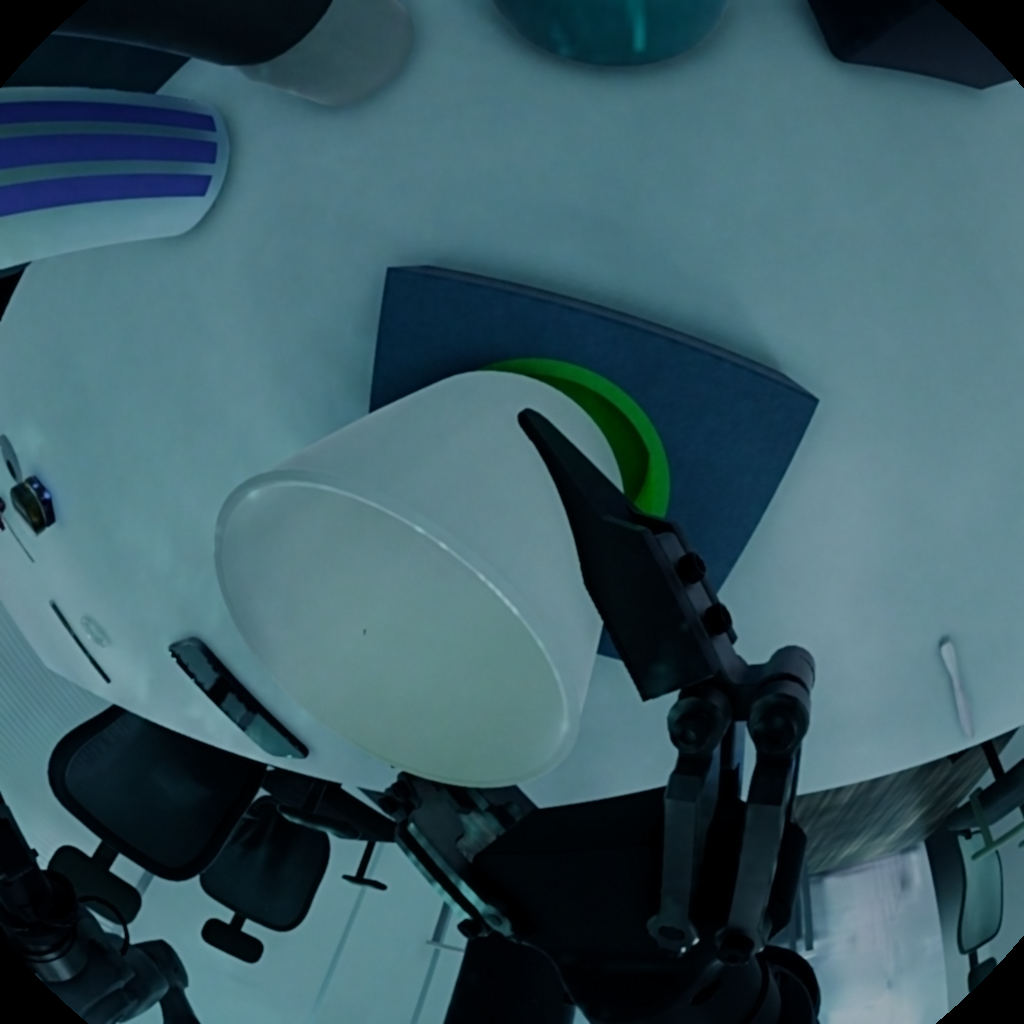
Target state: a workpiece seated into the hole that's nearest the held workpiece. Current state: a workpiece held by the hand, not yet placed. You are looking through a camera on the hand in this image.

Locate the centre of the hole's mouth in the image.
(535, 490)

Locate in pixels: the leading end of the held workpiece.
(502, 488)

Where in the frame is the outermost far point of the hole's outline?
(499, 573)

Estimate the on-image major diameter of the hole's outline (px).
233 px

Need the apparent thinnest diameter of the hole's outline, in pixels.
205 px

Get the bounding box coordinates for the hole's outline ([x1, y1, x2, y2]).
[425, 374, 654, 583]

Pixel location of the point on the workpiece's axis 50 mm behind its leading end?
(427, 586)

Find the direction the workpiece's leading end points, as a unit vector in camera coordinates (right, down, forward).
[0.32, -0.48, 0.82]

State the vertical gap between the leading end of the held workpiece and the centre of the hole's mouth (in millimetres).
11.5 mm

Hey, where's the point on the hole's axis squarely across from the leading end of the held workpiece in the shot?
(529, 507)

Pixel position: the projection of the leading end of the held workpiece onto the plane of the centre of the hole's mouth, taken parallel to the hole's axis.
(510, 473)

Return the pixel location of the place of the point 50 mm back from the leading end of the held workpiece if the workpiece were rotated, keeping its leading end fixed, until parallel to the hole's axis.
(452, 591)

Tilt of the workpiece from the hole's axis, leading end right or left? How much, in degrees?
right, 7°

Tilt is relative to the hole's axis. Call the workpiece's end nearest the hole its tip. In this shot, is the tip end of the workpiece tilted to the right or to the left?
It's tilted to the right.

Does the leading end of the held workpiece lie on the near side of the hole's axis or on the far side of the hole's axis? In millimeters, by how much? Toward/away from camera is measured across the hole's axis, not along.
near side, 2.4 mm

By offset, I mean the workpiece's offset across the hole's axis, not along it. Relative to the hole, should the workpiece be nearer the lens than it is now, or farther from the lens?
Farther

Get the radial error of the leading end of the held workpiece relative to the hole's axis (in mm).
10.4 mm
